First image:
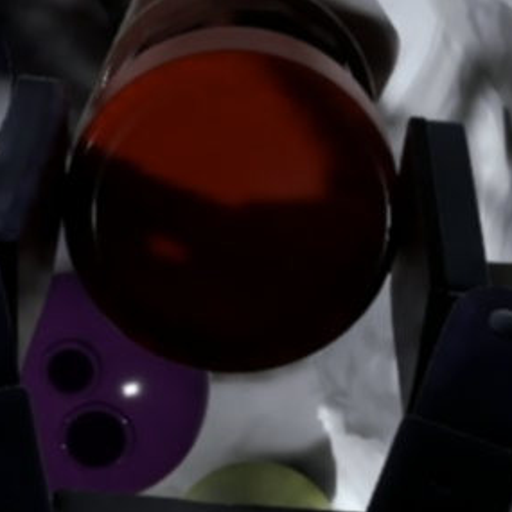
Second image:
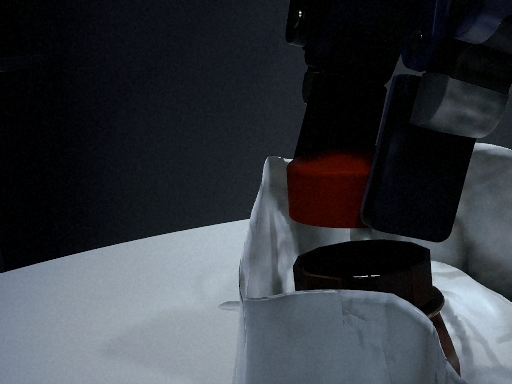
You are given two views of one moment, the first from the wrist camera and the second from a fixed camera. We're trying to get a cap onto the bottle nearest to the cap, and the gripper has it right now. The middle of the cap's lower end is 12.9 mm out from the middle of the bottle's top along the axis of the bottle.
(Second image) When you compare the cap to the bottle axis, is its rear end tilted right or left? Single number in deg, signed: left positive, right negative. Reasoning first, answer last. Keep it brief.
Leading end at [369, 209]
10 mm back along its center line: [367, 172]
If it were straight, that would be at [366, 173]
The difference has a component of 1.3 px right
At about 3.75 px/mm, that's 1.3 / 3.75 = 0.3 mm
Its rear end leans asin(0.3 / 10) = 2° that way, so its leading end points left
So: -2
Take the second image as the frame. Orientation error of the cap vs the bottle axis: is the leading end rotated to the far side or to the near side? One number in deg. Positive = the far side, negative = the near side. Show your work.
If it were straight, the cap would be seen about 77° from end-on
It's seen about 78° from end-on
Its rear end leans 78 - 77 = 1° to the far side, so its leading end points to the near side
So: -1
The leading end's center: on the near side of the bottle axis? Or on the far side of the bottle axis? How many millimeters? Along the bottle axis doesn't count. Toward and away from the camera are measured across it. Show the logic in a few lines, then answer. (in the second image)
The second image: leading end at [369, 209], bottle at [361, 257]
The first image: leading end at [232, 184], bottle at [235, 135]
Let g be the gap along the axis, d the offset away from the second image's camera, and s the offset to the right in the second image
s ≈ 3.5 mm
In the second image it looks 12.8 mm out along the axis: 0.96 g + 0.29 d = 12.8
In the first image it looks -0.4 mm across the axis (right is positive): 0.87 d - 0.49 s = -0.4
Solving: g = 12.9 mm, d = 1.5 mm
So: 1.5 mm to the far side
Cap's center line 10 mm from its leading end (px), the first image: [232, 207]
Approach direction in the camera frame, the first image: [0.01, -0.17, 0.99]
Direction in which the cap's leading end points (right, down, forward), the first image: [0.01, -0.21, 0.98]
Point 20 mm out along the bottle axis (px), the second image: [354, 186]
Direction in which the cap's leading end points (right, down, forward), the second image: [0.08, 0.98, 0.18]
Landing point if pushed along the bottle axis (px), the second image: [373, 254]
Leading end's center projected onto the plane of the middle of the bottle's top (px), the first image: [232, 160]
